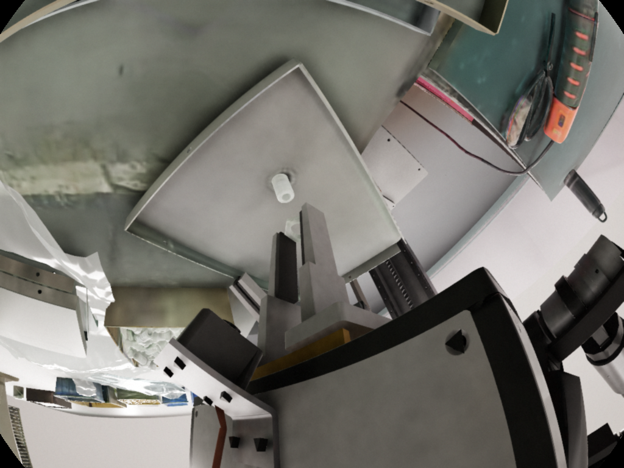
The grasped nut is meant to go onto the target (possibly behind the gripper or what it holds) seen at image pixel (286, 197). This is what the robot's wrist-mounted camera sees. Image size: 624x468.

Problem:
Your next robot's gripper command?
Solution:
Tilt the grasped nut's tail end 18.5 degrees right and 18.4 degrees to the far side, pivoting on its leading end. Move the grasped nut 1.2 mm left and 8.4 mm to the near side. Then slide it straight on.
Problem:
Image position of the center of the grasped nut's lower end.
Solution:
(300, 227)
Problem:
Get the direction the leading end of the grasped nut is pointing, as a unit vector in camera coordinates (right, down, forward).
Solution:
[0.07, -0.63, 0.78]
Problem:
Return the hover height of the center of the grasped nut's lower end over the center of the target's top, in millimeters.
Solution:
19.7
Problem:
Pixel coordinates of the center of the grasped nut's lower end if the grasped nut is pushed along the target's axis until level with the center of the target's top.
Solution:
(291, 205)
